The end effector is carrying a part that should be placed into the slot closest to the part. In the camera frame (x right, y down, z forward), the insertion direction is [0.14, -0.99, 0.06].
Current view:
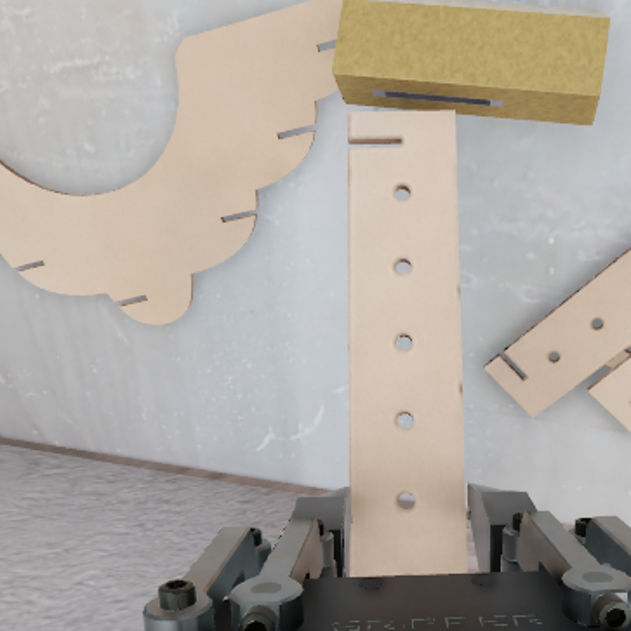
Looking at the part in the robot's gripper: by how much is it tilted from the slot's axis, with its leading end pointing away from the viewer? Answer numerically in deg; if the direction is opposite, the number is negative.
6
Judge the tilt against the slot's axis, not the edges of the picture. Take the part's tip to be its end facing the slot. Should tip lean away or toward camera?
toward
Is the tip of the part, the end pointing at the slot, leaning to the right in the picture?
No
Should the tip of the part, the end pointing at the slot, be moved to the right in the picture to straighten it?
Yes
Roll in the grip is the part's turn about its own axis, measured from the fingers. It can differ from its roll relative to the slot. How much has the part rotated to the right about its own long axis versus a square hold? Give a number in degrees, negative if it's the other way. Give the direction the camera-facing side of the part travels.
-3
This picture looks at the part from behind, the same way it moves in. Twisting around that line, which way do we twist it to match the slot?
Counterclockwise.
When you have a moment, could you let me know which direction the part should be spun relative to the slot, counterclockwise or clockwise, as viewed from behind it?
Counterclockwise
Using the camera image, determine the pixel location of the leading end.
[401, 113]
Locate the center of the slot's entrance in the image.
[437, 98]
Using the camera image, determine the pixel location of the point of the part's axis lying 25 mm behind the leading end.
[402, 187]
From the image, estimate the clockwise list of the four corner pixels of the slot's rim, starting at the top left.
[383, 91], [490, 100], [490, 105], [385, 96]
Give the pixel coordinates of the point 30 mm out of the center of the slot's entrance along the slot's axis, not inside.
[423, 187]
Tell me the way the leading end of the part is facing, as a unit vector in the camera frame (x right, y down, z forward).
[-0.02, -0.99, 0.15]
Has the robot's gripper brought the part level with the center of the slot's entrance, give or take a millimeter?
no
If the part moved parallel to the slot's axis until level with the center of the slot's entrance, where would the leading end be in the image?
[405, 87]
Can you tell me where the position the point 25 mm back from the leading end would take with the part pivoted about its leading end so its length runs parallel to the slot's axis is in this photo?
[390, 189]
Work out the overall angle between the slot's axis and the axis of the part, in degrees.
10
